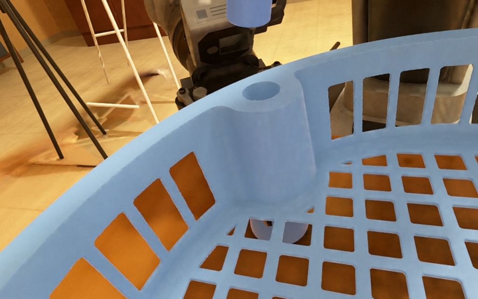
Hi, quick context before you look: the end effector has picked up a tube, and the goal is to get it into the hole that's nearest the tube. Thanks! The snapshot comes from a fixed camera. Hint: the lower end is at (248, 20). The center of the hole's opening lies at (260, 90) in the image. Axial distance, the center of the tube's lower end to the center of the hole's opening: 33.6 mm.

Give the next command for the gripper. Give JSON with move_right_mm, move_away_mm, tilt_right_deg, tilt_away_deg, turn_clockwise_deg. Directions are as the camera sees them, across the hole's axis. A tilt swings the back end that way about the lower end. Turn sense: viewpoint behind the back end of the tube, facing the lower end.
{"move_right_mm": 1.2, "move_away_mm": 2.2, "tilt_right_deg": -11, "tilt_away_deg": 5, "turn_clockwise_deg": 0}

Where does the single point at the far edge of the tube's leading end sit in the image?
(247, 12)

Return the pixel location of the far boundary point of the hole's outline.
(259, 82)

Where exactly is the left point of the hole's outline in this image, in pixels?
(241, 93)

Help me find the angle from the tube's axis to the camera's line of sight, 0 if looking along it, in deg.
71

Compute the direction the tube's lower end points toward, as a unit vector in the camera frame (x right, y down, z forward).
[-0.03, 0.72, 0.69]

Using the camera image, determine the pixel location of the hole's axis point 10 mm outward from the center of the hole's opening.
(258, 71)

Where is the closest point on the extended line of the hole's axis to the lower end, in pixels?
(250, 18)

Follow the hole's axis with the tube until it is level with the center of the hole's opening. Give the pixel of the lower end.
(258, 93)
